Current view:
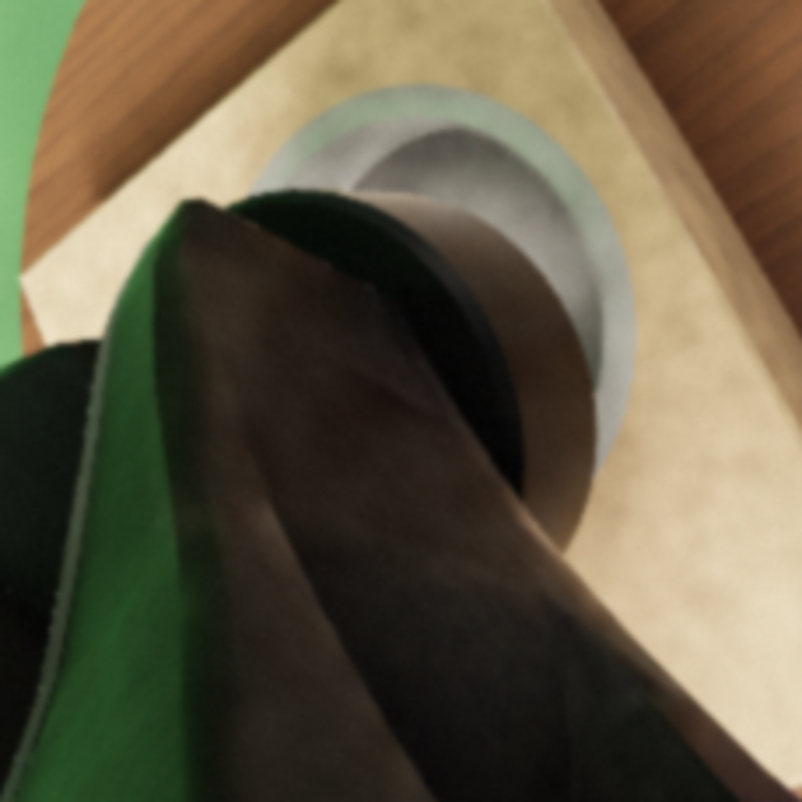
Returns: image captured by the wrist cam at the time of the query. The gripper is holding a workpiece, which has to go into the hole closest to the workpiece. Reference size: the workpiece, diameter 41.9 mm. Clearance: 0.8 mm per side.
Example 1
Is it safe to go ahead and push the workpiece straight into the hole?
Not yet. Move the workpiece 8 mm toward the top of the picture and 4 mm away from the viewer. Then guide it straight in.
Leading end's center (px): (391, 418)
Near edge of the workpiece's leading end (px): (597, 385)
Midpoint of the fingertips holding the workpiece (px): (145, 375)
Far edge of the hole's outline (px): (243, 358)
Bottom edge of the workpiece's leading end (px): (429, 636)
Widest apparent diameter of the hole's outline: 420 px
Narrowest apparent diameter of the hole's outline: 360 px
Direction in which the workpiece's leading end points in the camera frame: [0.56, 0.06, 0.82]
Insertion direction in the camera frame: [0.56, 0.07, 0.82]
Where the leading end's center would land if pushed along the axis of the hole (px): (454, 404)
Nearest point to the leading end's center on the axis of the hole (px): (341, 336)
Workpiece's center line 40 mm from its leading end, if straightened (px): (77, 483)
